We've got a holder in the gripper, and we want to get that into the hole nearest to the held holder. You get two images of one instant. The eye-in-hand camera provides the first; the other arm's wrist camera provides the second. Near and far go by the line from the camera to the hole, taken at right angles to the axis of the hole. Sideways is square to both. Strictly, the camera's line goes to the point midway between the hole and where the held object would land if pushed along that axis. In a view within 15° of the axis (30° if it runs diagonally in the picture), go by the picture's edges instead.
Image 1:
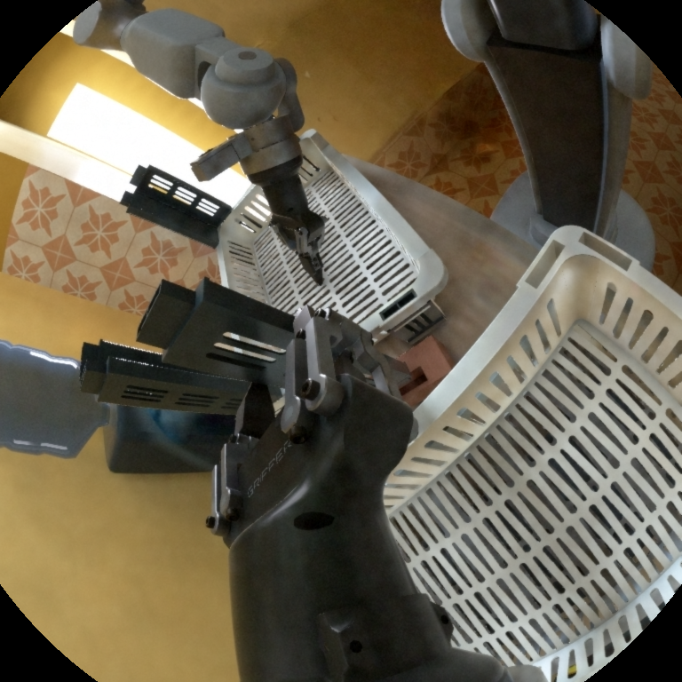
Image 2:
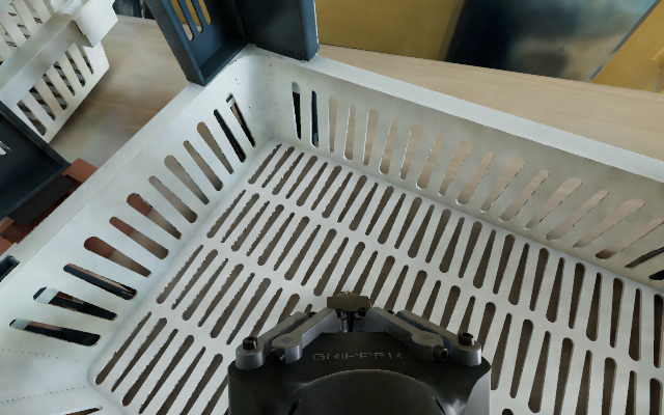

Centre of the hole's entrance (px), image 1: [401, 387]
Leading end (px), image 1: [394, 385]
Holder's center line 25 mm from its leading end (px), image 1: [381, 382]
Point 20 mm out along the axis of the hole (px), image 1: [393, 385]
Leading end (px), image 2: [46, 202]
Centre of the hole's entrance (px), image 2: [42, 207]
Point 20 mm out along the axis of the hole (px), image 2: [16, 192]
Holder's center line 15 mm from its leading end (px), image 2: [30, 190]
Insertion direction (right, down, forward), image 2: [0.02, 0.48, 0.88]
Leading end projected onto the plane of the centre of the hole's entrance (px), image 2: [51, 205]
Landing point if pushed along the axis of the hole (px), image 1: [396, 385]
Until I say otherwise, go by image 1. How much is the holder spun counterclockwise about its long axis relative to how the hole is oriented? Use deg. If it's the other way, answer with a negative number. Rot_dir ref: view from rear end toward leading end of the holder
-2
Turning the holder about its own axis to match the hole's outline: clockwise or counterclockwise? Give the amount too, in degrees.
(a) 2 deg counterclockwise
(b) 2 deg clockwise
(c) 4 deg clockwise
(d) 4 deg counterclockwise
a
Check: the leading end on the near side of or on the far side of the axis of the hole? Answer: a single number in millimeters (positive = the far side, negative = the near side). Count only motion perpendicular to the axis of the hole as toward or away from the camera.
6.1
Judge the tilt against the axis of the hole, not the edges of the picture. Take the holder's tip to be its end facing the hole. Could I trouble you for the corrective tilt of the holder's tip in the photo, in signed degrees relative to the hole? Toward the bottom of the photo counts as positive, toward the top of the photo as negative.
-2°
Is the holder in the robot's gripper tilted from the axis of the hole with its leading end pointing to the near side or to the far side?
Near side
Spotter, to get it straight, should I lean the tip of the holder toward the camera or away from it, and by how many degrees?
Away from the camera, 5°
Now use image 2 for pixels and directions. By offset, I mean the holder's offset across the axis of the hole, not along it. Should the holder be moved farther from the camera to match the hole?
Yes
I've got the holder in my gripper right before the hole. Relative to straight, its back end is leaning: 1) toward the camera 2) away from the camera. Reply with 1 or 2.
1
